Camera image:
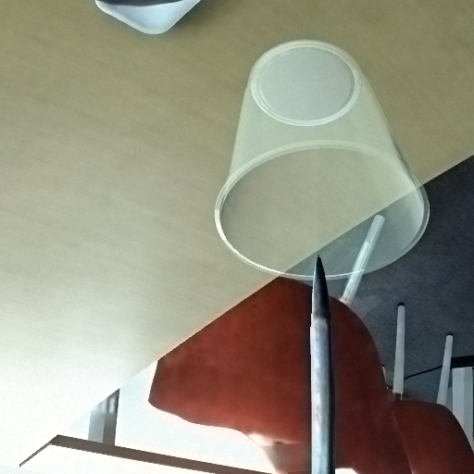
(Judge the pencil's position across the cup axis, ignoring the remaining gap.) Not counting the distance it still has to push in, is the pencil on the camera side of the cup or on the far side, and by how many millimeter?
On the camera side, 6 mm.
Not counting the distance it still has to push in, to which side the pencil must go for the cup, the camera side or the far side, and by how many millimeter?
To the far side, 6 mm.
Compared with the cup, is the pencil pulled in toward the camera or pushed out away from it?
Pulled in
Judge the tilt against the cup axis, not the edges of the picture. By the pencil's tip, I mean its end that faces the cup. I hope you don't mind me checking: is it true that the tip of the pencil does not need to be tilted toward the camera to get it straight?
Yes
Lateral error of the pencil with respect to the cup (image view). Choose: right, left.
Left
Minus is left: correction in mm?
4 mm
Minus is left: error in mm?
-4 mm
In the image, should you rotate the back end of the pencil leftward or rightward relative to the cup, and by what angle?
Rightward, 2.7°
